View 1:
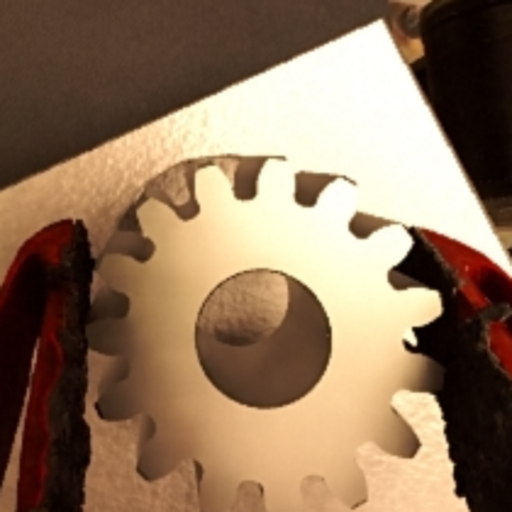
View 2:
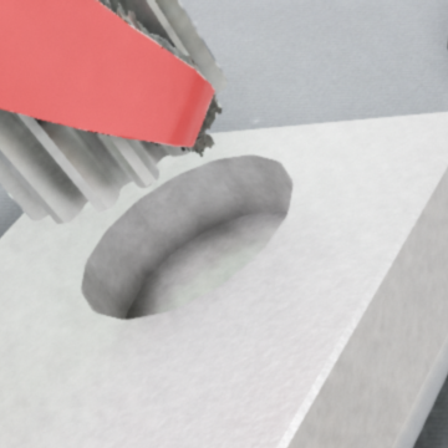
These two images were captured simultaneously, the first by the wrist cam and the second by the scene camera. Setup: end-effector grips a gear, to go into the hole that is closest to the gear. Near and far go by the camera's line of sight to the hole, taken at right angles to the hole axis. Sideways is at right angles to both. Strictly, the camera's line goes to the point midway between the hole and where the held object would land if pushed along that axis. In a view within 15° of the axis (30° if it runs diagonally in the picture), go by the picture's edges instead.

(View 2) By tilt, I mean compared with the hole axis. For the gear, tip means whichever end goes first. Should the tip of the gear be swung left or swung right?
It should be swung left.
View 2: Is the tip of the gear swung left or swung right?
It's swung right.
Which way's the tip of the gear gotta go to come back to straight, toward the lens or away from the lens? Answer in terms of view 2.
Toward
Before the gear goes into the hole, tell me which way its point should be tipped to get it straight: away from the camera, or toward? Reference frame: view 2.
Toward
